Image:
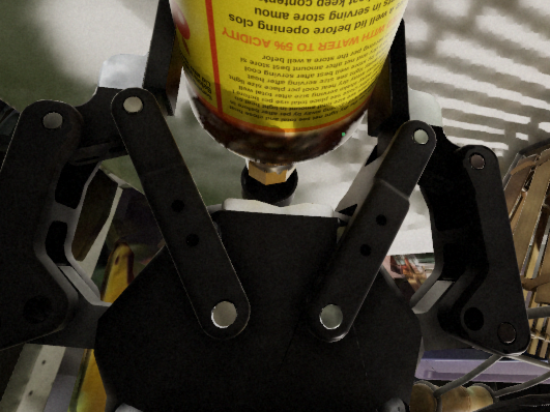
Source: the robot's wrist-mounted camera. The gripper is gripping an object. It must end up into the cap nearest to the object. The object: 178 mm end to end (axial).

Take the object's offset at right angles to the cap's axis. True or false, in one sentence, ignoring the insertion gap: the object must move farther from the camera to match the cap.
False, it must not move farther from the camera.
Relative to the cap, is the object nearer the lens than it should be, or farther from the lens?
Farther
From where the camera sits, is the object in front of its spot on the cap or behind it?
behind
